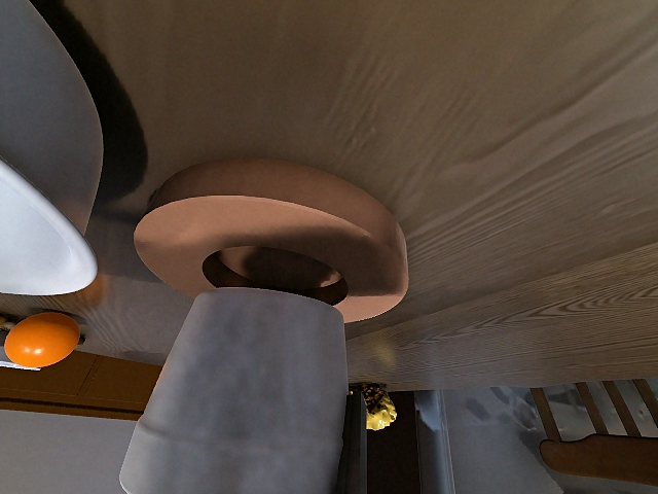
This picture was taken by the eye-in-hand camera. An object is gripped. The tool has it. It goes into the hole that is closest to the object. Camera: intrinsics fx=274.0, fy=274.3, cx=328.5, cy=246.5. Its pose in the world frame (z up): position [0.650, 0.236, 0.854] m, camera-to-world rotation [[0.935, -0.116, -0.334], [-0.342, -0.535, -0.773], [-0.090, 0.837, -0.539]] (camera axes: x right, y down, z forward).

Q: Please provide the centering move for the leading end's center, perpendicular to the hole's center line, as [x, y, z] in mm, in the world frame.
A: [-2.8, -3.4, 0.0]
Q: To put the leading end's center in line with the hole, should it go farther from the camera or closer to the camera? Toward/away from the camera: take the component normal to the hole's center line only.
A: Farther
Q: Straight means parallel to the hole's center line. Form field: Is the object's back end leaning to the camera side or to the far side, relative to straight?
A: The back end leans 8° to the far side.
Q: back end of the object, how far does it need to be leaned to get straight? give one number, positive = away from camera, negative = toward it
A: -8°
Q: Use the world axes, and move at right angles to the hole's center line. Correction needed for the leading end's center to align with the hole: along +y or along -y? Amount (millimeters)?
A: -y, 3 mm
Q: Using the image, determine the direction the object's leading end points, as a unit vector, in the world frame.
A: [0.06, 0.13, -0.99]
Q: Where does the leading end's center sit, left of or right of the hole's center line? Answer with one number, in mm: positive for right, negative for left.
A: 0
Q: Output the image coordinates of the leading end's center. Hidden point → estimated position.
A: [273, 306]
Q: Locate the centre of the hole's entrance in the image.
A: [276, 285]
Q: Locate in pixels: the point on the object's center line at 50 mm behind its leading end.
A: [252, 423]
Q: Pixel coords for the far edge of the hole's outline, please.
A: [272, 308]
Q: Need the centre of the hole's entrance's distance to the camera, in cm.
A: 15.2 cm
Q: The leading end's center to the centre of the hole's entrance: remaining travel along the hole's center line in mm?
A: 13 mm
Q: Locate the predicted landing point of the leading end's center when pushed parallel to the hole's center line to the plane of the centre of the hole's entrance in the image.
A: [278, 282]
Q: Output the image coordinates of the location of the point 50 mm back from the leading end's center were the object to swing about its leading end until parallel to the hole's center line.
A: [248, 424]
